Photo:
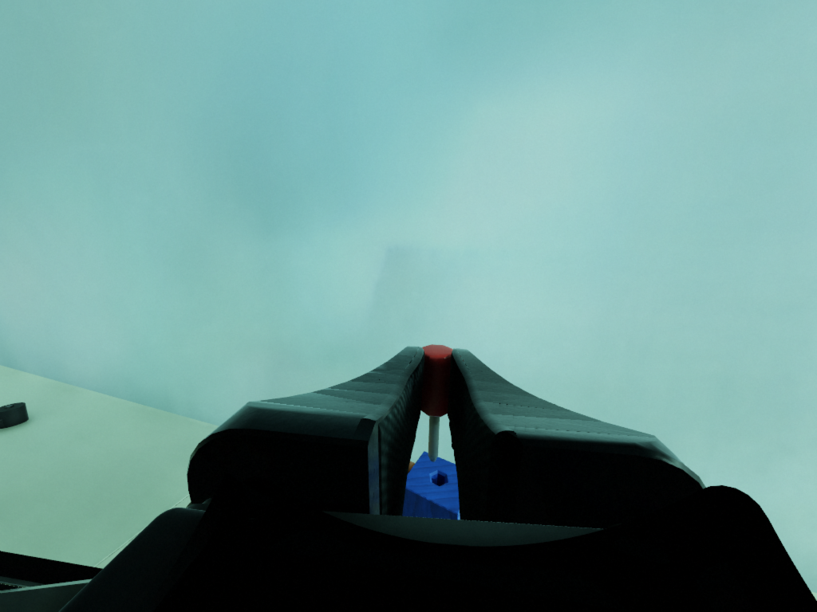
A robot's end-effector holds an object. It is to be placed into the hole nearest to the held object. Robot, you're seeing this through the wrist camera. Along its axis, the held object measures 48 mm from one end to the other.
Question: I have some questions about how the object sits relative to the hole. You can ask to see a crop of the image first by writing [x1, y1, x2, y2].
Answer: [360, 400, 490, 530]
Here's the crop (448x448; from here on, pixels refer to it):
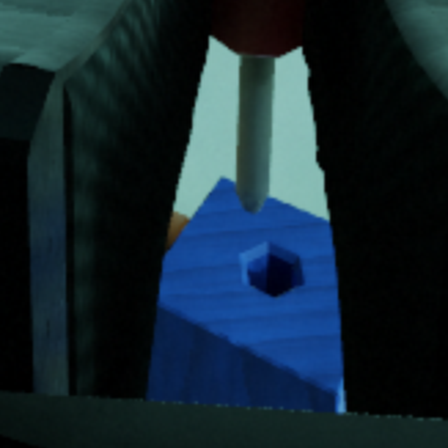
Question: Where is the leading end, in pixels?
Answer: (251, 207)
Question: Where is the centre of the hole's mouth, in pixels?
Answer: (272, 268)
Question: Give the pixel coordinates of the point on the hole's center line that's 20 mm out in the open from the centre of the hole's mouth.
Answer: (280, 115)
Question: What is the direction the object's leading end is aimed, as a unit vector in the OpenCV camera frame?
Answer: [-0.01, 0.98, 0.20]
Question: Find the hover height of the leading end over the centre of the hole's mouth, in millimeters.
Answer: 6.4
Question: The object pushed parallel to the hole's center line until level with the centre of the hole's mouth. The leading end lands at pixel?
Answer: (249, 254)
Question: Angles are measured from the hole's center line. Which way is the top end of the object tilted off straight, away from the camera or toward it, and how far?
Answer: Toward the camera, 2 degrees
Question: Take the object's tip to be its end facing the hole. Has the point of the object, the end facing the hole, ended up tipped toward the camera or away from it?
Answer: Away from it
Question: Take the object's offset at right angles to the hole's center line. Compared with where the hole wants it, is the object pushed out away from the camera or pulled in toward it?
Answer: Pushed out
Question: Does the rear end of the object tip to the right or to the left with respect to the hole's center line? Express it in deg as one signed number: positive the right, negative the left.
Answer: 0
